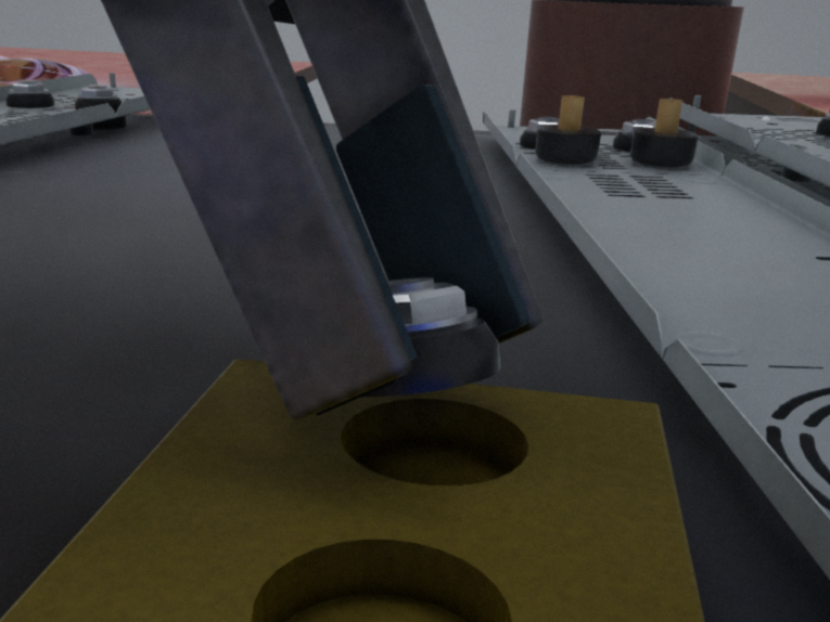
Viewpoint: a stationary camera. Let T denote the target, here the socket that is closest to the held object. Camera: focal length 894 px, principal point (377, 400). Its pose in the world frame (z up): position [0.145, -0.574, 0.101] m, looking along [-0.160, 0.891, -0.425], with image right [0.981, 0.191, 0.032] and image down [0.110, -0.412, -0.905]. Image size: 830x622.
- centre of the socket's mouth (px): (434, 438)
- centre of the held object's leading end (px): (407, 376)
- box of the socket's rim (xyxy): [341, 398, 527, 485]
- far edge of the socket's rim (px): (435, 398)
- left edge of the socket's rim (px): (341, 432)
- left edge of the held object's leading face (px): (315, 385)
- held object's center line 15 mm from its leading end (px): (397, 282)
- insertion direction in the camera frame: [-0.03, 0.90, 0.42]
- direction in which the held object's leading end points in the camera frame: [0.11, 0.97, 0.20]
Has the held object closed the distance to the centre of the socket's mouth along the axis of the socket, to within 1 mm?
no
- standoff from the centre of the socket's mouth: 10.5 mm
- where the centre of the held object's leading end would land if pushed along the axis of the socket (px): (404, 434)
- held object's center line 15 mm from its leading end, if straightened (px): (411, 286)
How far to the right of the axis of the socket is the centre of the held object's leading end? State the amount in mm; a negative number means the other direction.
-5.0
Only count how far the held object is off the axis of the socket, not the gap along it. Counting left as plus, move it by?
-5.0 mm
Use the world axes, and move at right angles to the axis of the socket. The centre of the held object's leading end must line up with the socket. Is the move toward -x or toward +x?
+x
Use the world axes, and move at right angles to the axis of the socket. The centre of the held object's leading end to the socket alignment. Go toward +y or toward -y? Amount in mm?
+y, 0.1 mm
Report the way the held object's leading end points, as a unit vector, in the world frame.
[0.18, -0.20, -0.96]
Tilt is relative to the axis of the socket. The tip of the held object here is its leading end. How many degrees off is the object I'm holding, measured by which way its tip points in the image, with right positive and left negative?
9.1°
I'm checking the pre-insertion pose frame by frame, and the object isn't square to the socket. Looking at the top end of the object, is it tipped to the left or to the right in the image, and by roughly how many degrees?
To the left, about 9.1°
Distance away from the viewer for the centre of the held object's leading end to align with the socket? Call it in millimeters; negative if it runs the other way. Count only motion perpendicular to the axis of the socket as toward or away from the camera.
-0.6
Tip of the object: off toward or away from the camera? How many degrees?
Toward, 13.0°
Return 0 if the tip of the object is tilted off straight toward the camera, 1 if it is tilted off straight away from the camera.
0
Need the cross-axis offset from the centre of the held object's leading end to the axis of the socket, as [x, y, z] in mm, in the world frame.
[5.0, 0.1, 0.0]
